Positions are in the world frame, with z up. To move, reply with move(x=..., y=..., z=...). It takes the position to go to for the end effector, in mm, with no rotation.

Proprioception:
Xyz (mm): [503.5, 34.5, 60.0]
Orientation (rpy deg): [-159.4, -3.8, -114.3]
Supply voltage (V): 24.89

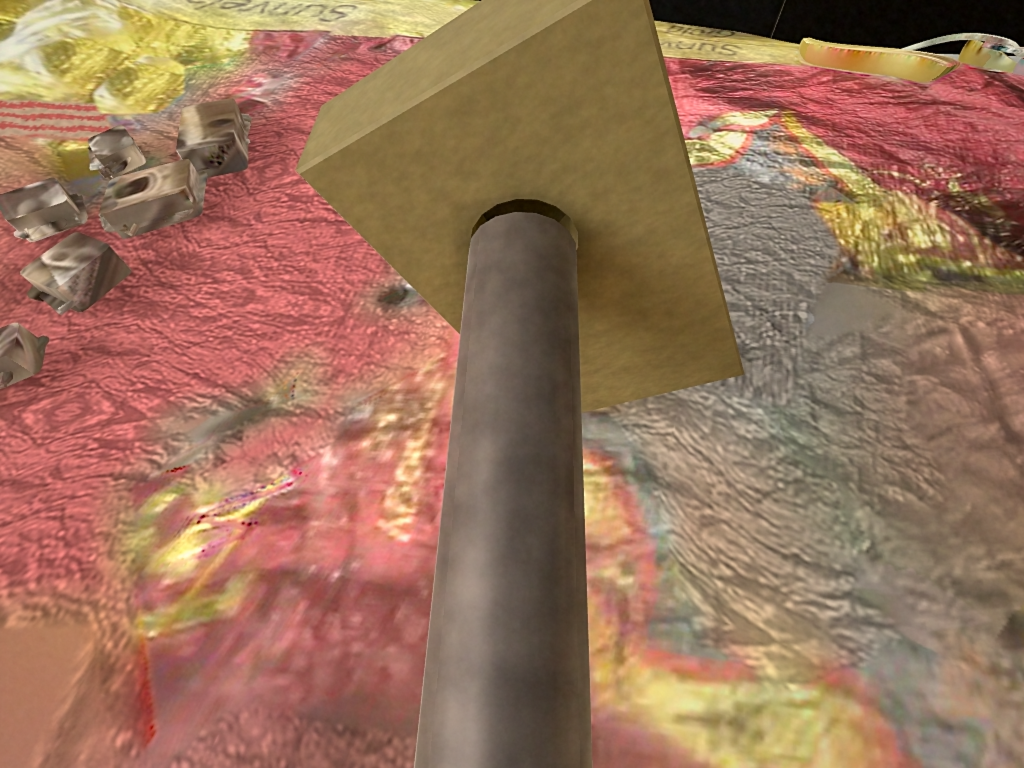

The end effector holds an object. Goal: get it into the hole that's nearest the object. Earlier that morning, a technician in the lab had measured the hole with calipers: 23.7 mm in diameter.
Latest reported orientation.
[-159.4, -3.8, -114.3]
